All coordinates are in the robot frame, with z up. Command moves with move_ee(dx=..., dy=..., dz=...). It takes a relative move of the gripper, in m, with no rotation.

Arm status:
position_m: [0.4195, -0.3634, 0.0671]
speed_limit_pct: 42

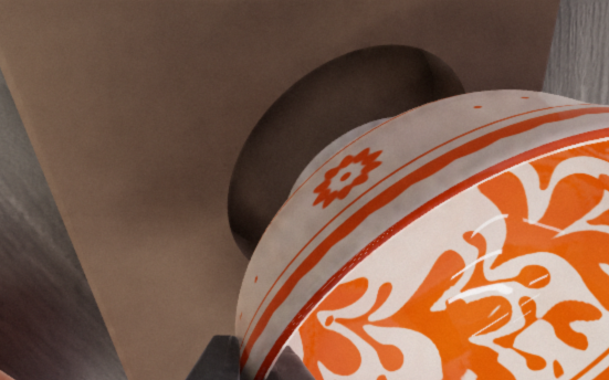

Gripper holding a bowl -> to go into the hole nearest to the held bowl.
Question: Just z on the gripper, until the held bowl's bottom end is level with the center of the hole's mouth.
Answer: move_ee(dx=0.0000, dy=0.0000, dz=-0.0036)
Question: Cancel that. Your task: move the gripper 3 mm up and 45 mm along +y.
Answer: move_ee(dx=0.0000, dy=0.0450, dz=0.0030)
